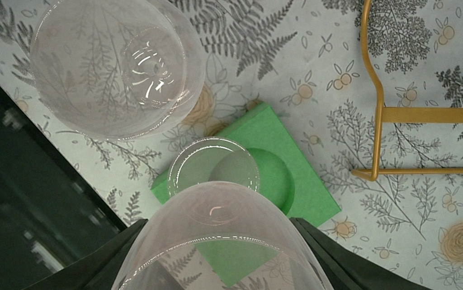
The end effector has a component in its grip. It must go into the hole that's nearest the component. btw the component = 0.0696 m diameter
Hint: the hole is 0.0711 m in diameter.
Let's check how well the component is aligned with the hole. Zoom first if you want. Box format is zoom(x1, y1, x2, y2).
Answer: zoom(80, 10, 360, 290)
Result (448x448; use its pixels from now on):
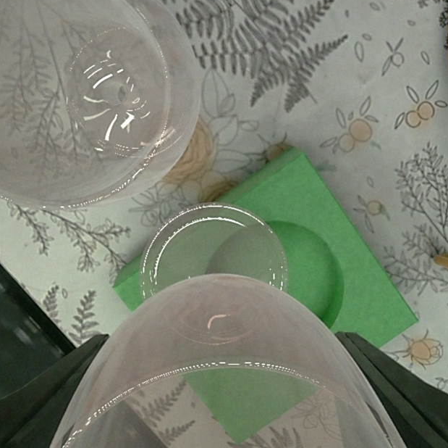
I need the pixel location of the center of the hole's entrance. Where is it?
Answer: [273, 290]
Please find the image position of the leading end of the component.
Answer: [214, 276]
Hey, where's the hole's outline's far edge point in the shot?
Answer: [288, 356]
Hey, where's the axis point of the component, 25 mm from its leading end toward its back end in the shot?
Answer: [214, 286]
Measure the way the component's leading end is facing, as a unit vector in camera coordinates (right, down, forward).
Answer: [-0.05, -0.07, 1.00]
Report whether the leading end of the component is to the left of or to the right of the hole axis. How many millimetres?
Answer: Left, 26.2 mm
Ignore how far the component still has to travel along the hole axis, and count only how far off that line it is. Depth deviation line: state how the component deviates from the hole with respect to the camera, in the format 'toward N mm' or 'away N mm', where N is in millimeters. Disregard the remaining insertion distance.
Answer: toward 18.1 mm
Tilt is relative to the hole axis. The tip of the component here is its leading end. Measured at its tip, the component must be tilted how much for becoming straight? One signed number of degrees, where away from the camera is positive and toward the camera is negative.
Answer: -7°
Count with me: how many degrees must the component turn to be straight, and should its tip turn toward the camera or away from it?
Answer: 7 degrees, toward the camera.
